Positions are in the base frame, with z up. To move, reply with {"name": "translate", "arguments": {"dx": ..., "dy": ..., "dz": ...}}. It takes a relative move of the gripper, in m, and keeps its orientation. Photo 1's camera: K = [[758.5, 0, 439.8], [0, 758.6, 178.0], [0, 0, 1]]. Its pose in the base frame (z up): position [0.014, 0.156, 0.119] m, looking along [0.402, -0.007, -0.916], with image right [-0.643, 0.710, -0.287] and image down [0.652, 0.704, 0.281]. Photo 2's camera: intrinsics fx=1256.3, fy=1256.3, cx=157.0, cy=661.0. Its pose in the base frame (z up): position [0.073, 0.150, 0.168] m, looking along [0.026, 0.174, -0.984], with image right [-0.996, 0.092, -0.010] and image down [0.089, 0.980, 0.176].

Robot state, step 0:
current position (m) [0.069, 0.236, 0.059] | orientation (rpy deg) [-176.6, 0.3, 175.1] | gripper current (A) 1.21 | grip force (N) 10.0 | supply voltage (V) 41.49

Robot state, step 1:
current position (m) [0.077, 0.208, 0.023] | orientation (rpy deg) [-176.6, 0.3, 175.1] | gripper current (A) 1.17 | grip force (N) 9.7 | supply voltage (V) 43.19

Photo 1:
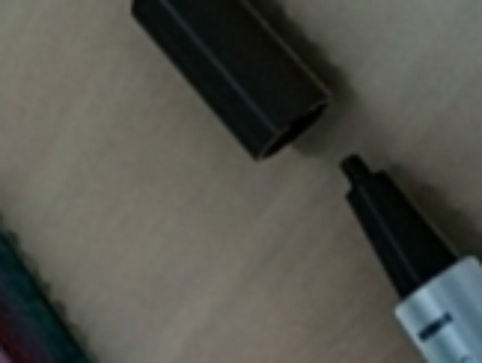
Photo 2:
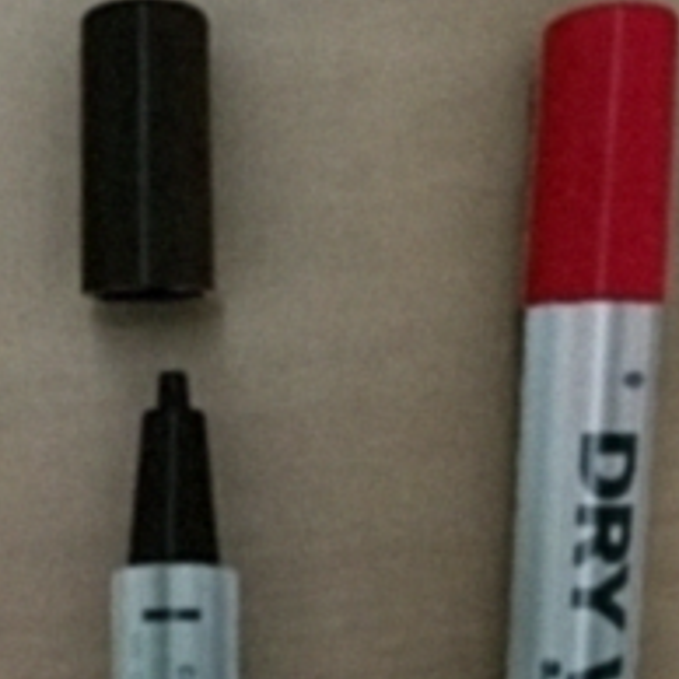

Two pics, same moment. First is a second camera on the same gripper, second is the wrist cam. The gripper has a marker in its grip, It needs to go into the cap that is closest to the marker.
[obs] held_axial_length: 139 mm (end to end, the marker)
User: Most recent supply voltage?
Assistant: 43.19 V

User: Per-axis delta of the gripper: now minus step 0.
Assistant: [0.008, -0.028, -0.036]
